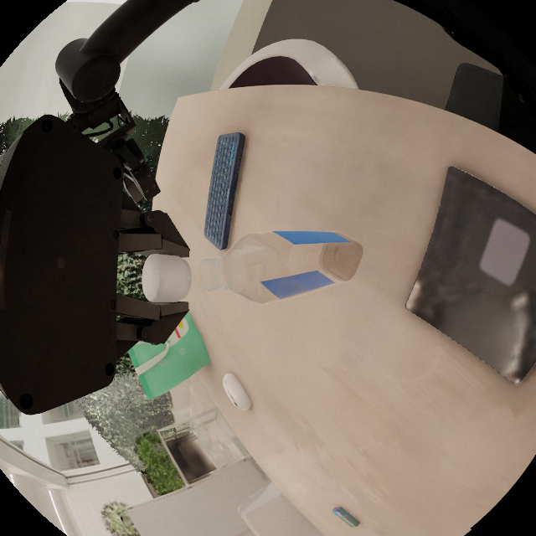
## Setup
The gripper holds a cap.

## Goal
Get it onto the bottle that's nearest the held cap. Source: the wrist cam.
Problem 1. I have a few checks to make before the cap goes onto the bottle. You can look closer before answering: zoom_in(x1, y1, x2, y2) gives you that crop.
zoom_in(130, 220, 250, 340)
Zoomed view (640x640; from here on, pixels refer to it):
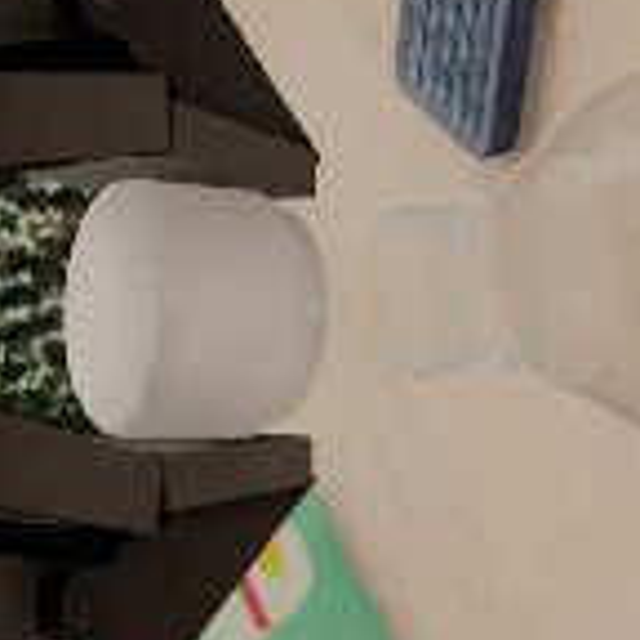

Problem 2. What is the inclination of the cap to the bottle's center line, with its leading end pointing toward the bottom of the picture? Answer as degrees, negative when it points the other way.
9

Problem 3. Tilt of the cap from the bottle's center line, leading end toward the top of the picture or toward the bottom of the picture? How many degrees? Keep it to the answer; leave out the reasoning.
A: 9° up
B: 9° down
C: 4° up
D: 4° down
B

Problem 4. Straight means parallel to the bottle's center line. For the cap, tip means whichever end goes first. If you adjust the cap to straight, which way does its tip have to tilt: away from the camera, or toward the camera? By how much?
Toward the camera, 14 degrees

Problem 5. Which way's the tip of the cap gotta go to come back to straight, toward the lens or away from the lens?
Toward

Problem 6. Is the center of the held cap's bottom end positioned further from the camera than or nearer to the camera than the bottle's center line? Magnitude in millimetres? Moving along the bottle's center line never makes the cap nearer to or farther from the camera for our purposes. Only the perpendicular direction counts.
nearer, 8.0 mm
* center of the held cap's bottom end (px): (270, 315)
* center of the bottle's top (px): (407, 292)
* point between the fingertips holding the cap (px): (226, 316)
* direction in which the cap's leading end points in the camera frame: [0.60, 0.07, 0.80]
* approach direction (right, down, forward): [0.76, -0.12, 0.64]
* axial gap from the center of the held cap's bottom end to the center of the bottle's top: 24.5 mm
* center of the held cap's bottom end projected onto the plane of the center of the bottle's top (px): (430, 291)
